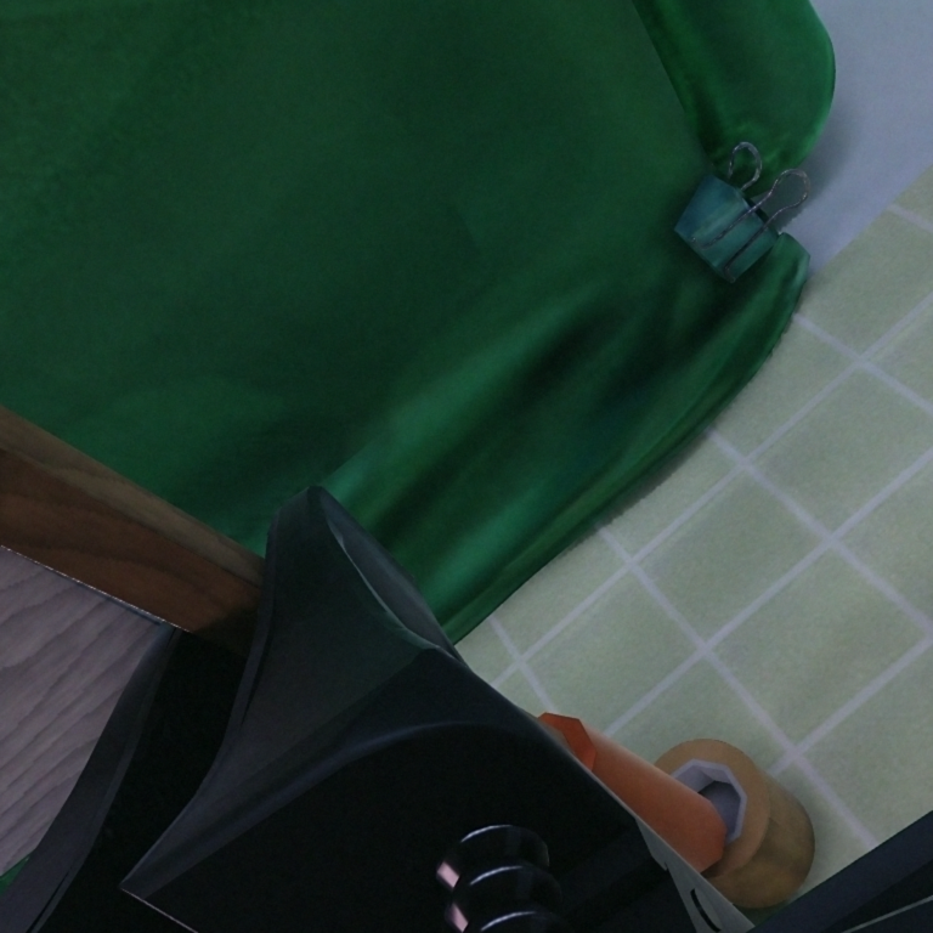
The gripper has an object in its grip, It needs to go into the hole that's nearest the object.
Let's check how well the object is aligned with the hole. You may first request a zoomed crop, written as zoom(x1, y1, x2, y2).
zoom(560, 663, 830, 933)
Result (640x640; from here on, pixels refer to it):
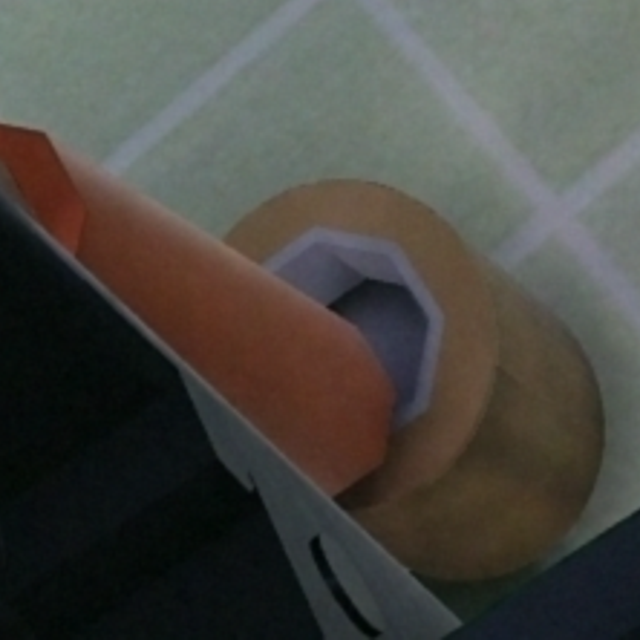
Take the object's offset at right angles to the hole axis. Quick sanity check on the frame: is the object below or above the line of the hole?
Below
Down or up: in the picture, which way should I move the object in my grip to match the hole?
up
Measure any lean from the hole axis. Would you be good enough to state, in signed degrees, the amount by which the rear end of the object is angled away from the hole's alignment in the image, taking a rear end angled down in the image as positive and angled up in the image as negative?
+4.0°
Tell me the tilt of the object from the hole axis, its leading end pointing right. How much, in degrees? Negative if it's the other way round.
-3.1
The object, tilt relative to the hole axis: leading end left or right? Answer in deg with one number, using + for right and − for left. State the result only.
-3.1
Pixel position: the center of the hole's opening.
(333, 339)
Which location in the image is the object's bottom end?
(308, 405)
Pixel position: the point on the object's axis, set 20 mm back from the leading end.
(235, 368)
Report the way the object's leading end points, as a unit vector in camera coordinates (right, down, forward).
[0.49, 0.44, 0.75]
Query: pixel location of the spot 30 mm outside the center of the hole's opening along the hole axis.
(206, 254)
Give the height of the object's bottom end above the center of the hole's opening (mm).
4
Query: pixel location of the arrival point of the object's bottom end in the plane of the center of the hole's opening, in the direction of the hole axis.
(323, 415)
